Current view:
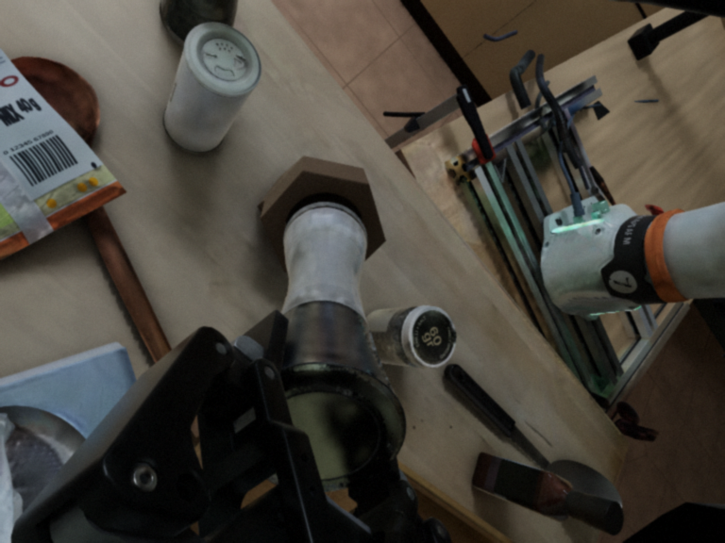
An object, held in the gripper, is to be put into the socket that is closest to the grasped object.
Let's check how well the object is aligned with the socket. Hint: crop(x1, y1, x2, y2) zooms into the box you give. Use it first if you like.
crop(150, 110, 530, 490)
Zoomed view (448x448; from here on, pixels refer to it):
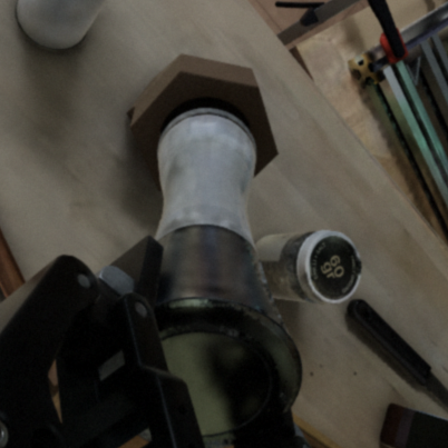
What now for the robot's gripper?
Swing the object's tail end 2° to the right and 4° away from the viewer, pivoting on its leading end. Move the object 2.7 mm away from the viewer. Then guide it straight in.
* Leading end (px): (207, 155)
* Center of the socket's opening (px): (206, 141)
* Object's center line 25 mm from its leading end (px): (206, 171)
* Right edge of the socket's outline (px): (252, 138)
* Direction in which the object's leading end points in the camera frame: [-0.06, -0.44, 0.90]
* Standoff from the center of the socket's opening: 27.8 mm
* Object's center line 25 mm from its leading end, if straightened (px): (208, 173)
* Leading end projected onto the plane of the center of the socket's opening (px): (206, 137)
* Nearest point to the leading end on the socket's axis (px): (207, 159)
